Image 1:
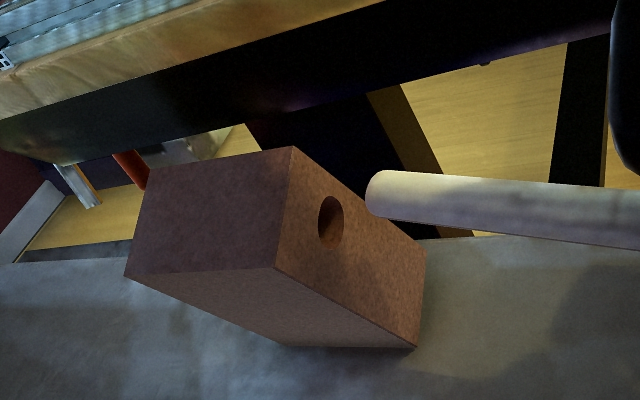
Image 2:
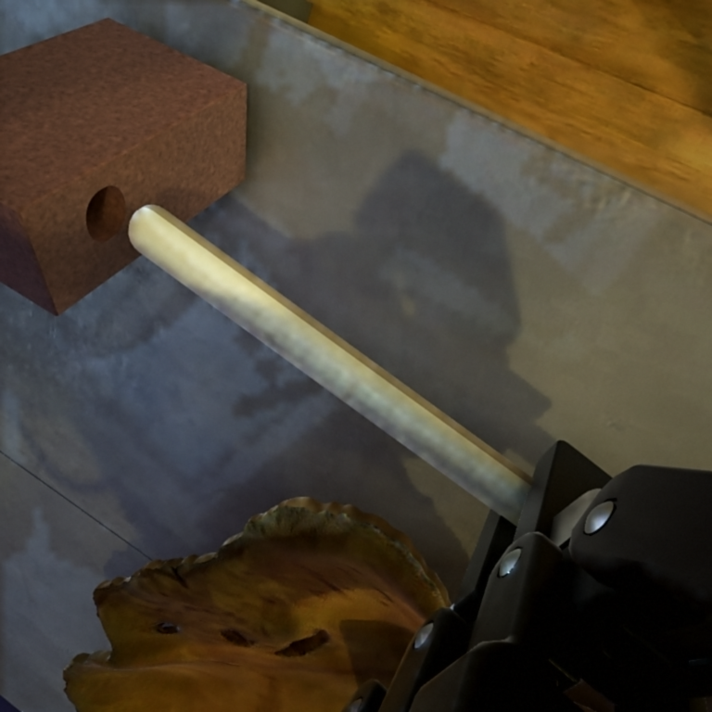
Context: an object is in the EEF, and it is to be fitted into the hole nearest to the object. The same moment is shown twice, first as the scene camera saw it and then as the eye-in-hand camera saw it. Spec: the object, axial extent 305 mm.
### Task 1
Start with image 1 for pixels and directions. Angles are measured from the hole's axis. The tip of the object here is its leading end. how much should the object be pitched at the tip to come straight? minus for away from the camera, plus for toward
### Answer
+3.8°
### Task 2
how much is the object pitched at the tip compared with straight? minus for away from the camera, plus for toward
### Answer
-3.8°
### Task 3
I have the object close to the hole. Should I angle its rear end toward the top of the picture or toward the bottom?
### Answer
Top
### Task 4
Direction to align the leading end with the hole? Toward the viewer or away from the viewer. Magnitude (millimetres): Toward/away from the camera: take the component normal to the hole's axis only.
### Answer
toward, 1 mm
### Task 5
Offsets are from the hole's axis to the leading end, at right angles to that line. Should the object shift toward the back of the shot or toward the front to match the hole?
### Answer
Toward the front
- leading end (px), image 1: (370, 192)
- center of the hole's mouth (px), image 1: (331, 222)
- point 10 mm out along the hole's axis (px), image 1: (367, 219)
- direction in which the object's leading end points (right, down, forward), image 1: [-0.80, -0.09, 0.60]
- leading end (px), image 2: (136, 219)
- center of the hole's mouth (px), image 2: (106, 214)
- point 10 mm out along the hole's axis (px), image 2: (142, 234)
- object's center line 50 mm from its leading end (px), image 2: (336, 361)
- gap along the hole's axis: 11 mm
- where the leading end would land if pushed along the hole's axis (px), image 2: (94, 196)
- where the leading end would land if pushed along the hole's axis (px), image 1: (330, 197)
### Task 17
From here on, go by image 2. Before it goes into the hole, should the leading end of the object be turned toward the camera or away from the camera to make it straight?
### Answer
away
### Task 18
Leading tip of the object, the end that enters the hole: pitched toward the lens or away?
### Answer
Toward the lens
